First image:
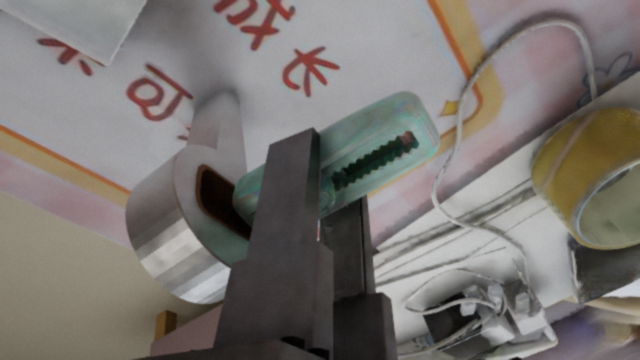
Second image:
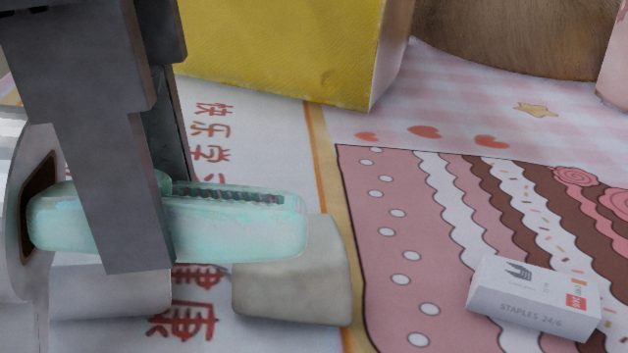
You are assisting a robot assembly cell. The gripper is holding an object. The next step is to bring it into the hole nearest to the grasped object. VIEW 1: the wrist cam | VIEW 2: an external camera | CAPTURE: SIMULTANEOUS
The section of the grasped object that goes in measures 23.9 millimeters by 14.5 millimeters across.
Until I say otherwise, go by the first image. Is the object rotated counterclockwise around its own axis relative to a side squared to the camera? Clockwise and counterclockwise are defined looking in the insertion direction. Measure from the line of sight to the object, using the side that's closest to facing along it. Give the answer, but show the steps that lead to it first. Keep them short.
Across its leading end, its midline runs from (230, 199) to (263, 229)
Square to the camera, that would run from (235, 192) to (259, 237)
So it's rolled about 33° counterclockwise
Final answer: yes

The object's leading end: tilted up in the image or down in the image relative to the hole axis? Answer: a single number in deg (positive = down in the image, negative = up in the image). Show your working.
Leading end at (247, 214)
50 mm back along its center line: (371, 147)
If it were straight, that would be at (365, 136)
The difference has a component of 12.2 px down in the image
At about 3.2 px/mm, that's 12.2 / 3.2 = 3.8 mm
Its rear end leans asin(3.8 / 50) = 4° that way, so its leading end points up in the image
Final answer: -4

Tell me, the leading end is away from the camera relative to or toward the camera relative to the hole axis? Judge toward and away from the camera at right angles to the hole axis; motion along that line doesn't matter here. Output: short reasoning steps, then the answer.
The first image: leading end at (247, 214), hole at (233, 206)
The second image: leading end at (35, 212), hole at (39, 205)
Let g be the gap along the axis, d the offset away from the first image's camera, and s the offset downward in the first image
s ≈ 5.2 mm
In the first image it looks 2.3 mm out along the axis: 0.86 g + 0.5 d - 0.01 s = 2.3
In the second image it looks 2.0 mm across the axis (down is positive): 0.98 d - 0.2 s = 2.0
Solving: g = 0.9 mm, d = 3.1 mm
Final answer: away

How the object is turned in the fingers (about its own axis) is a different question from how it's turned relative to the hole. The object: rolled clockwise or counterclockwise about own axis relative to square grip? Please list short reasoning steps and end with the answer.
Across its leading end, its midline runs from (230, 199) to (263, 229)
Square in the fingers, that would run from (229, 203) to (263, 225)
So it's rolled about 12° clockwise
Final answer: clockwise

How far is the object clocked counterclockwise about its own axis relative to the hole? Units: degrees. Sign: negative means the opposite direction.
-8

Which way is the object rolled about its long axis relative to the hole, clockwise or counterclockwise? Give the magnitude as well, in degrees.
8 degrees clockwise

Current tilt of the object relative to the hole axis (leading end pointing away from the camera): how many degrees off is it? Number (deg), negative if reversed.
1

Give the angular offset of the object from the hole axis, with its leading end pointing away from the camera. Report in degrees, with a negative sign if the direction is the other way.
1

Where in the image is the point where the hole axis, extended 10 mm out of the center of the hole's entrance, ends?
(255, 191)

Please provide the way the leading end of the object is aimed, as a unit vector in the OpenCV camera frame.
[-0.84, 0.45, 0.32]

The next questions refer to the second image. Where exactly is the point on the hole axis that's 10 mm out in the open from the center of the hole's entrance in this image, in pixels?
(78, 208)

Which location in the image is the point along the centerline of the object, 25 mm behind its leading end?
(133, 217)

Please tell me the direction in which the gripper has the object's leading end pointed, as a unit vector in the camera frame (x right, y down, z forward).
[-1.00, -0.05, -0.03]

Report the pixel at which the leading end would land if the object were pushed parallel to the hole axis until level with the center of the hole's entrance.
(31, 212)

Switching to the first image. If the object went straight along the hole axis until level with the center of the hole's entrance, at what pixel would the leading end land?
(245, 216)
